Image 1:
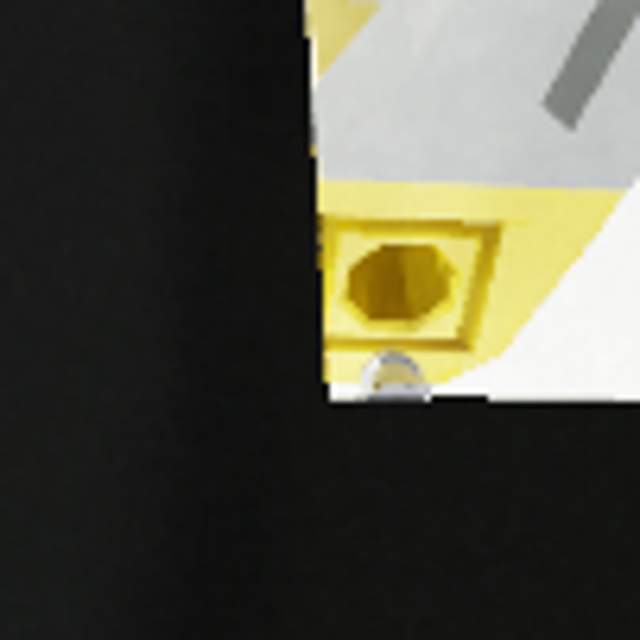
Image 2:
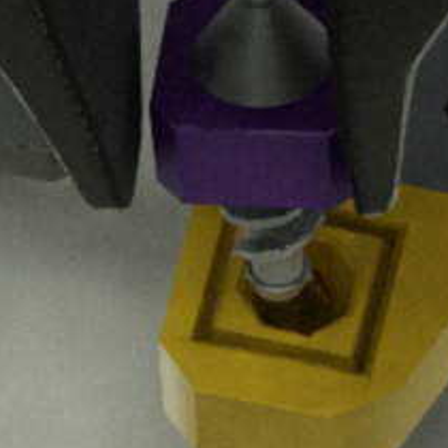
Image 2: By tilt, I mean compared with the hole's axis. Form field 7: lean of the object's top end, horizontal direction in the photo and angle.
Left, 3°
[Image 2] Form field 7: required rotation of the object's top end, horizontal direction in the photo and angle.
Right, 3°
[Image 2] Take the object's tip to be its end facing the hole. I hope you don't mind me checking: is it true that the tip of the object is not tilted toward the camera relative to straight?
No
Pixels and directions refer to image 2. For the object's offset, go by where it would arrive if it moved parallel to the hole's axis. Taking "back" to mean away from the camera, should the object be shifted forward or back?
back
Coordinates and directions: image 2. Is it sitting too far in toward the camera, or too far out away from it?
Too far in toward the camera
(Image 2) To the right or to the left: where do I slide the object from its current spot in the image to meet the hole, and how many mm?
To the right, 2.2 mm
